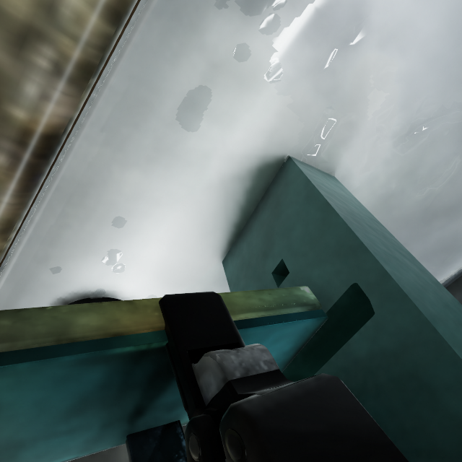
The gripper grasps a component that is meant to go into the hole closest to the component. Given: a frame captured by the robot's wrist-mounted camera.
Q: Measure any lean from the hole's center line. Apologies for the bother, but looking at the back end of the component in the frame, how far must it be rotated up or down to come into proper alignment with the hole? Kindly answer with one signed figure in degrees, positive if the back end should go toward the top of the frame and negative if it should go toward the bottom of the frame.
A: +15°
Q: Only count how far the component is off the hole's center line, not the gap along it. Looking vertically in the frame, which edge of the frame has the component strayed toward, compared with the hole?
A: The bottom edge
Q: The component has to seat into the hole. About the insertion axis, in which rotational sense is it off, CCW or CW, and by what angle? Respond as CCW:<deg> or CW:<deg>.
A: CW:2
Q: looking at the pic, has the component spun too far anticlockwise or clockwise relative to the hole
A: clockwise
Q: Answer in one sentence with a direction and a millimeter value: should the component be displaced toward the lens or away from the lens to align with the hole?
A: It should be displaced 6.3 mm toward the lens.
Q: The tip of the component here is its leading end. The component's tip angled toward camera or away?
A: away
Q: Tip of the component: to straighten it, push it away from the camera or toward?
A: Toward
